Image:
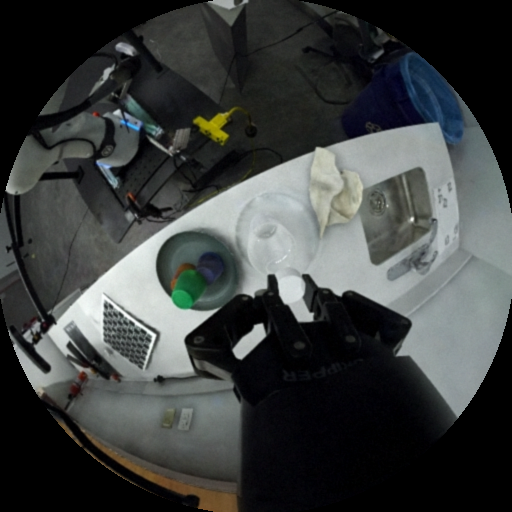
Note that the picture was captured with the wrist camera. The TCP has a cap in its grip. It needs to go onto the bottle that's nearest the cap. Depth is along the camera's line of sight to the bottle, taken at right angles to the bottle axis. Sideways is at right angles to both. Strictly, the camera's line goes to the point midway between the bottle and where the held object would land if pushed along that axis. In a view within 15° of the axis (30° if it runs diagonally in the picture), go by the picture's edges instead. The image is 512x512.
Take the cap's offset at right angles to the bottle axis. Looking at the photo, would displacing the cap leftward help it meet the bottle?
Yes
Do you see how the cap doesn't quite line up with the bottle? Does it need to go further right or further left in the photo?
It needs to go further left.
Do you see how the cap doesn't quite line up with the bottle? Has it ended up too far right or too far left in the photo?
It's ended up too far right.
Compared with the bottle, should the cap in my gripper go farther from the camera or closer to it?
It should go closer to the camera.
